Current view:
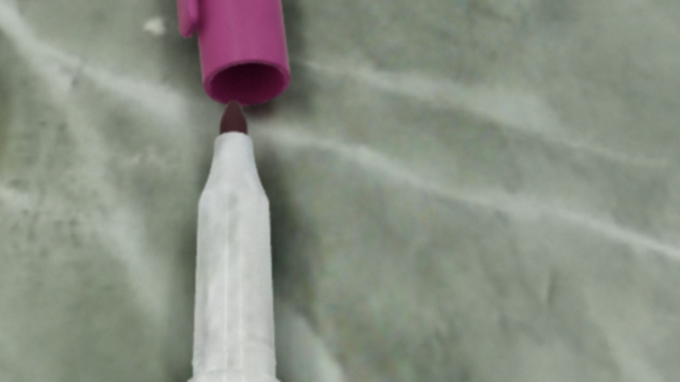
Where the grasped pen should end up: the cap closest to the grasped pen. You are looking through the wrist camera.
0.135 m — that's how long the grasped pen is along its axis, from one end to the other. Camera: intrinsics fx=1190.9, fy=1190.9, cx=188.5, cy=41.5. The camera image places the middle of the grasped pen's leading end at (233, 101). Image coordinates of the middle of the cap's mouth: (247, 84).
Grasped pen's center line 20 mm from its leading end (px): (233, 253)
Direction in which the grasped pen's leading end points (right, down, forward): [0.02, -0.79, 0.61]
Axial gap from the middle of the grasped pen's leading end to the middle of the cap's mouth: 4 mm
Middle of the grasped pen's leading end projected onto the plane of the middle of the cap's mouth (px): (230, 70)
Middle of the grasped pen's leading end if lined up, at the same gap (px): (250, 115)
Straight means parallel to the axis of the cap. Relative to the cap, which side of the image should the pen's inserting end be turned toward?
Left
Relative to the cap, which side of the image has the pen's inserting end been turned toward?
Right
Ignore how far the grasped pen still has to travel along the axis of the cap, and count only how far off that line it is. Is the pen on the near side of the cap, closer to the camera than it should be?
Yes
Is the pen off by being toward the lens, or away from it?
Toward the lens, 4 mm.
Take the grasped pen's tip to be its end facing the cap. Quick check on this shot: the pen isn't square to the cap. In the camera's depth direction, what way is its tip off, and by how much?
Away from the camera, 4°
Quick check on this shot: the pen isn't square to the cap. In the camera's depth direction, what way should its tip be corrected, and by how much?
Toward the camera, 4°
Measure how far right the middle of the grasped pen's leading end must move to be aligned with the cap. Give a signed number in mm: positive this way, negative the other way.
2
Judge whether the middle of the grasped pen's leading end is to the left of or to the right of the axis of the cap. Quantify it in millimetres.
2 mm left
